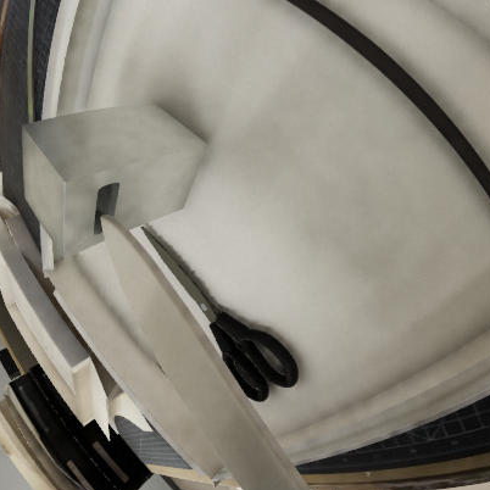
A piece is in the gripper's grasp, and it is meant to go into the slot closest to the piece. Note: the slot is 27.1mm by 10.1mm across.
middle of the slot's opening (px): [105, 209]
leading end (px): [104, 215]
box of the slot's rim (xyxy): [93, 182, 119, 234]
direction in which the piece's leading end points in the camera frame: [-0.54, -0.81, 0.21]
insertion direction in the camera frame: [-0.68, -0.72, 0.16]
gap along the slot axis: 3.1 mm
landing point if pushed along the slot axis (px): [100, 210]

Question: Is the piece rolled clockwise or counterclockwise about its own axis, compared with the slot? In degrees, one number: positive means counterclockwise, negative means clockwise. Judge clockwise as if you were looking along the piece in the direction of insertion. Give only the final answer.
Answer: -15

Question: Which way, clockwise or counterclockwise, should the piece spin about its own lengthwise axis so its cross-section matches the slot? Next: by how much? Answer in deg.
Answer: 15° counterclockwise

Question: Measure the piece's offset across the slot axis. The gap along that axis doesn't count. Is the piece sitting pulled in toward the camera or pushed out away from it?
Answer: Pulled in toward the camera, 2.0 mm.

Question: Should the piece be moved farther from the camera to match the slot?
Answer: Yes

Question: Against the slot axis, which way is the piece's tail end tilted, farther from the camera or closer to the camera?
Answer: closer

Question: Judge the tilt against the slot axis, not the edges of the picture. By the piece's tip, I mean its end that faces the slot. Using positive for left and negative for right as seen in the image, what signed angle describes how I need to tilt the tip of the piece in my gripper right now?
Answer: 10°

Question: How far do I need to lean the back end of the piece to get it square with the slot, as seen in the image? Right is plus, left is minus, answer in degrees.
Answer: 10°
